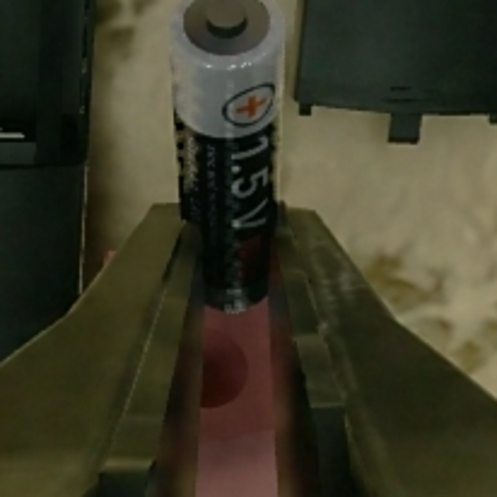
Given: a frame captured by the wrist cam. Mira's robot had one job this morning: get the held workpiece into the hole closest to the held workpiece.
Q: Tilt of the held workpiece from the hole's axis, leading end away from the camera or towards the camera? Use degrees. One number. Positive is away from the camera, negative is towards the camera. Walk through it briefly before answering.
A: Leading end at [230, 273]
30 mm back along its center line: [227, 111]
If it were straight, that would be at [274, 109]
The difference has a component of 12.5 px towards the camera
At about 8.23 px/mm, that's 12.5 / 8.23 = 1.5 mm
Its rear end leans asin(1.5 / 30) = 3° that way, so its leading end points away from the camera
Final answer: 3
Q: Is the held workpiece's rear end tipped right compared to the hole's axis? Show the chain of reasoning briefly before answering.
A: Leading end at [230, 273]
30 mm back along its center line: [227, 111]
If it were straight, that would be at [274, 109]
The difference has a component of 44.1 px left
At about 10.57 px/mm, that's 44.1 / 10.57 = 4.2 mm
Its rear end leans asin(4.2 / 30) = 8° that way, so its leading end points right
Final answer: no
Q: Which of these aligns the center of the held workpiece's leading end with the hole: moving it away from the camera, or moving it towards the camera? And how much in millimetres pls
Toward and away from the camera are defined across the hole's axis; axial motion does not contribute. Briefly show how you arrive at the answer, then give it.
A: Leading end at [230, 273], hole at [204, 367]
Gap along the axis ≈ 23.1 mm
Pushed straight in, it lands at [204, 369]
Its miss has a component of 2.1 px towards the camera
Scale that way ≈ 7.24 px/mm
Offset = 2.1 / 7.24 = 0.3 mm
Final answer: away, 0.3 mm
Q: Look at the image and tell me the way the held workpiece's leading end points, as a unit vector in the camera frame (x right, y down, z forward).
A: [0.02, 0.63, 0.78]
